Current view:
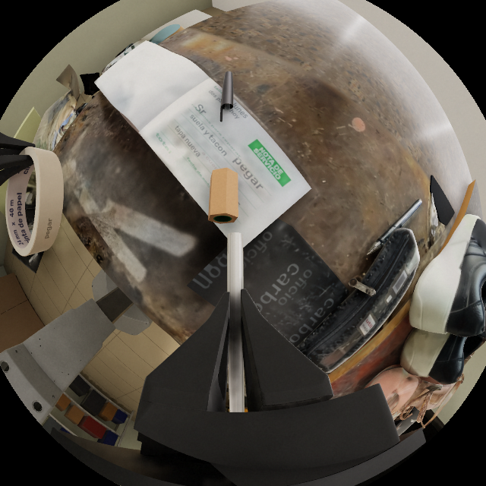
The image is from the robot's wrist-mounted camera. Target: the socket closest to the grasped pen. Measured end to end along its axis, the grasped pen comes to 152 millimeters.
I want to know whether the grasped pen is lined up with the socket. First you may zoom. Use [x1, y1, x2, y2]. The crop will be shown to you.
[190, 200, 290, 300]
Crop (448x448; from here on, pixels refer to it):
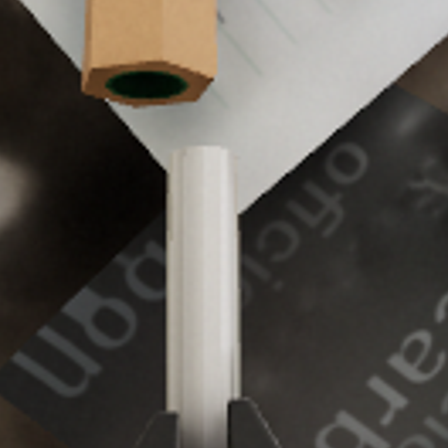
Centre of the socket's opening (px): (146, 85)
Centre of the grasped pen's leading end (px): (203, 156)
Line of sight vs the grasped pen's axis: 74 degrees
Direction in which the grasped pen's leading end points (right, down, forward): [-0.01, -0.97, 0.24]
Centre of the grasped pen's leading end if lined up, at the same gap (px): (145, 160)
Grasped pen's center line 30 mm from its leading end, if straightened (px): (204, 363)

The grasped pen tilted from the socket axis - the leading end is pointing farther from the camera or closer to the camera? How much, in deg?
0 degrees

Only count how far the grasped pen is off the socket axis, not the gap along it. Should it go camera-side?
No.

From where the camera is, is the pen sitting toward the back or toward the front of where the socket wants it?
front

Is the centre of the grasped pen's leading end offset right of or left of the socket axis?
Right

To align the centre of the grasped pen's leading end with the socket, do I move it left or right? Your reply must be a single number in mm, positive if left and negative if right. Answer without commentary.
8.5
